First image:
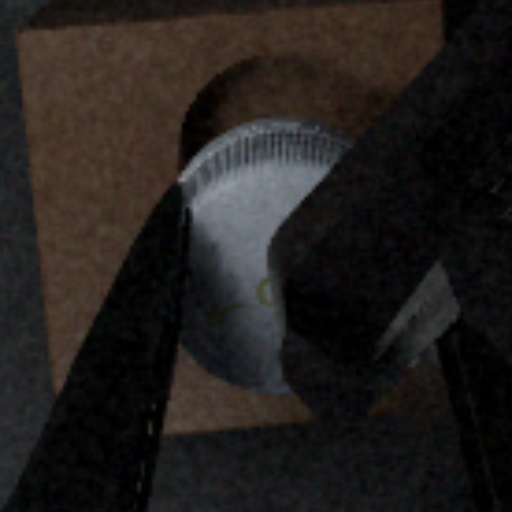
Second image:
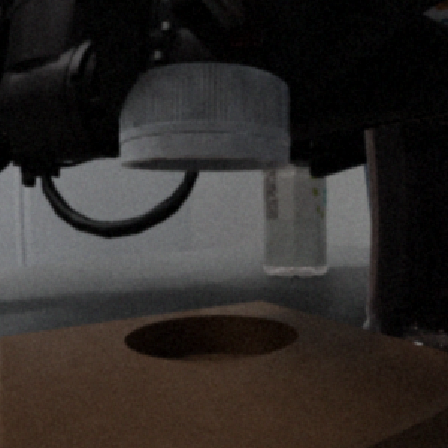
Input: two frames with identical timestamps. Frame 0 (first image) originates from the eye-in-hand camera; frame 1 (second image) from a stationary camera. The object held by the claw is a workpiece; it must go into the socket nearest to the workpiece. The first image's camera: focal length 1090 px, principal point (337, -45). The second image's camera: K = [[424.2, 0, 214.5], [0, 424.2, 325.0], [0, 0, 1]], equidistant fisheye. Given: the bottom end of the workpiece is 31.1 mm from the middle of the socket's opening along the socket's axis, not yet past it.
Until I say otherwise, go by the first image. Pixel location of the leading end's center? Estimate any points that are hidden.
(283, 227)

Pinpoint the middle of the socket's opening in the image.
(281, 154)

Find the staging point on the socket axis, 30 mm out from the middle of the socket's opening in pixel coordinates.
(285, 222)

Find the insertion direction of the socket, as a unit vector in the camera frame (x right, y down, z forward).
[-0.07, -0.12, 0.99]

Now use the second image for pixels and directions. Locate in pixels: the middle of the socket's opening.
(211, 333)

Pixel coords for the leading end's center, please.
(204, 165)

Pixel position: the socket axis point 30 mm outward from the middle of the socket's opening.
(205, 171)

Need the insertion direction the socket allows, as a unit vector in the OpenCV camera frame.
[0.03, 0.97, 0.24]

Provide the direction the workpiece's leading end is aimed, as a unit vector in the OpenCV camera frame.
[-0.01, 0.96, 0.29]

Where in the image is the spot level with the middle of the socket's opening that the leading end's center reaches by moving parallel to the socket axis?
(210, 334)

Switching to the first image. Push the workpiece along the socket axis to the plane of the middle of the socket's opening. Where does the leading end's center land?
(280, 155)

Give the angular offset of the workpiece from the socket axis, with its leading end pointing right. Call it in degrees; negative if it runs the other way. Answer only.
-1

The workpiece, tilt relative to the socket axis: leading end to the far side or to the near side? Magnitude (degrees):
near side, 4 degrees

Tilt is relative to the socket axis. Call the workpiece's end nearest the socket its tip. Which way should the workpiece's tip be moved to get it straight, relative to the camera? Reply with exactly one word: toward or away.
away
